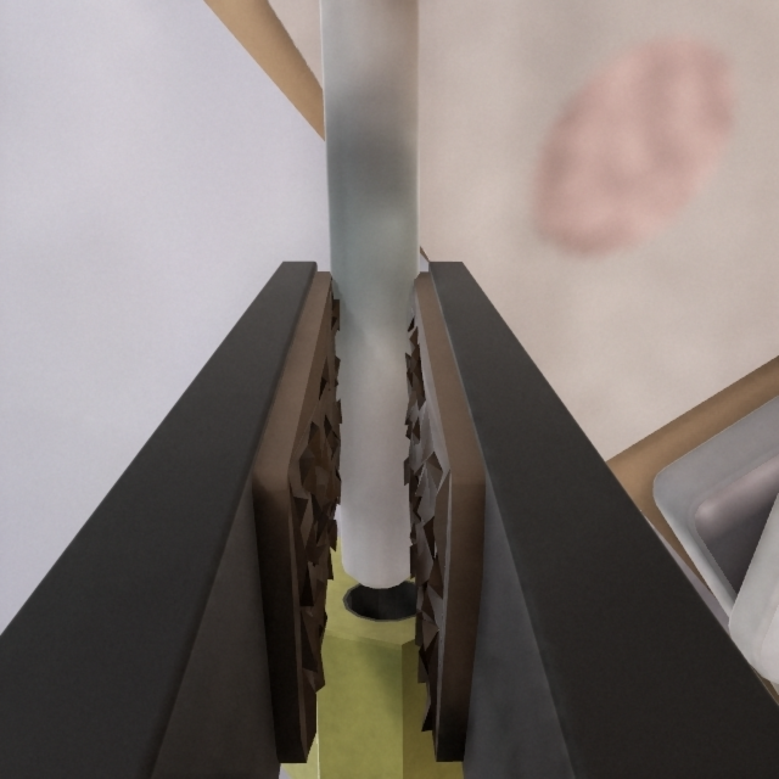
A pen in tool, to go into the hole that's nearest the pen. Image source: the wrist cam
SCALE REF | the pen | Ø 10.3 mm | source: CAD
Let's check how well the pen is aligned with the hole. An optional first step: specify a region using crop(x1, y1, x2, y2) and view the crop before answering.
crop(120, 300, 530, 710)
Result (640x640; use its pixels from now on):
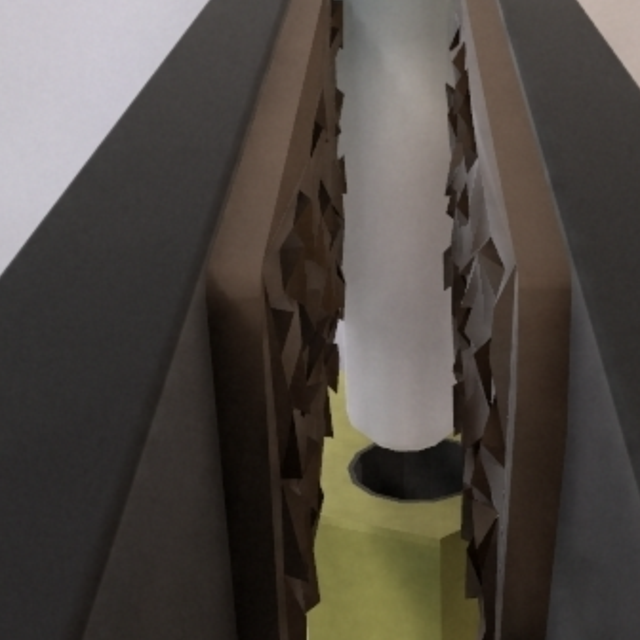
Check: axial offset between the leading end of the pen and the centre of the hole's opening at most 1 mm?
No
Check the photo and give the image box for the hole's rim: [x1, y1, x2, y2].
[354, 437, 480, 499]
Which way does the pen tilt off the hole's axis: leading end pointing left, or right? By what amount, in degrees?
0°
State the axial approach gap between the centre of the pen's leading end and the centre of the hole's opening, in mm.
3.5
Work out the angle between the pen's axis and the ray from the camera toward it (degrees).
57
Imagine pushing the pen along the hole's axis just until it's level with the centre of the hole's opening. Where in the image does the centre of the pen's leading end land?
x=408, y=467
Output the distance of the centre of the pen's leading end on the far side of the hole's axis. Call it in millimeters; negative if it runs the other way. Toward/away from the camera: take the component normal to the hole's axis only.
-0.1
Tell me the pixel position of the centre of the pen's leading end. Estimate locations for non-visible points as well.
x=407, y=429
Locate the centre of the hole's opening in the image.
x=417, y=466
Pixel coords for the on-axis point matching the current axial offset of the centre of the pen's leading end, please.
x=416, y=429
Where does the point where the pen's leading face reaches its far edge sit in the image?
x=407, y=400
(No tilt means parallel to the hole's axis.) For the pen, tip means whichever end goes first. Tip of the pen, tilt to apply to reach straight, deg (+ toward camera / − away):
7°
